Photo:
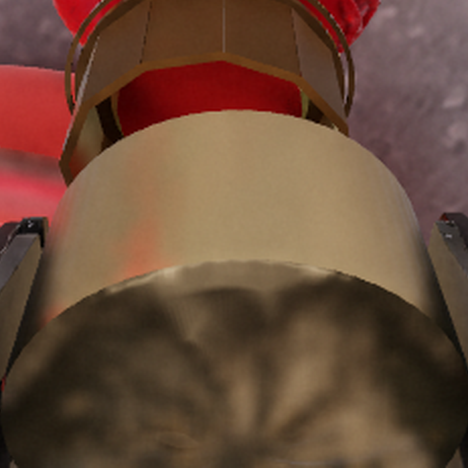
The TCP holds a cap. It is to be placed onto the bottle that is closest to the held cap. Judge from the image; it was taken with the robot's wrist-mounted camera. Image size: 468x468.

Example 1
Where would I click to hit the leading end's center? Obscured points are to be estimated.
[234, 255]

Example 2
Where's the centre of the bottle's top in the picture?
[209, 174]

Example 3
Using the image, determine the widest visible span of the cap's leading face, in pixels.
370

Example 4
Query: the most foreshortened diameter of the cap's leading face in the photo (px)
266

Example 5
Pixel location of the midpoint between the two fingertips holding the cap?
[236, 257]

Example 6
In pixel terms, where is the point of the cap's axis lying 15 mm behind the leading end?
[236, 364]

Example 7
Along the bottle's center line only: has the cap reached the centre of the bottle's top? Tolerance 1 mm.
no

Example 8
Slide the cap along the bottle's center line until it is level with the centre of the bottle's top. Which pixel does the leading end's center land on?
[233, 186]

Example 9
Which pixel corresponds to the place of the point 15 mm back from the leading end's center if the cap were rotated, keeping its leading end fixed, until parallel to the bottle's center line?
[235, 365]

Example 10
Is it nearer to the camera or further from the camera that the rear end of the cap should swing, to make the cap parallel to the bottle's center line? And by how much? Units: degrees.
1° further

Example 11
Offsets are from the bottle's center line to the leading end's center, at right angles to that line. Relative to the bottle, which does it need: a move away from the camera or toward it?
toward

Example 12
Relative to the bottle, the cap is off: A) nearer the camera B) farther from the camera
B

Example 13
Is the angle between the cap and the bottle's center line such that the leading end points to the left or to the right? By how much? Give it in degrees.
0°

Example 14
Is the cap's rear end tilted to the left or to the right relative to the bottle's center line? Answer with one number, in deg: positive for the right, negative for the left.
0

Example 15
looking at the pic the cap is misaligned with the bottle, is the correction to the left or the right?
to the left

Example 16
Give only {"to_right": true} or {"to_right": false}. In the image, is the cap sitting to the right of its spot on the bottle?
{"to_right": true}
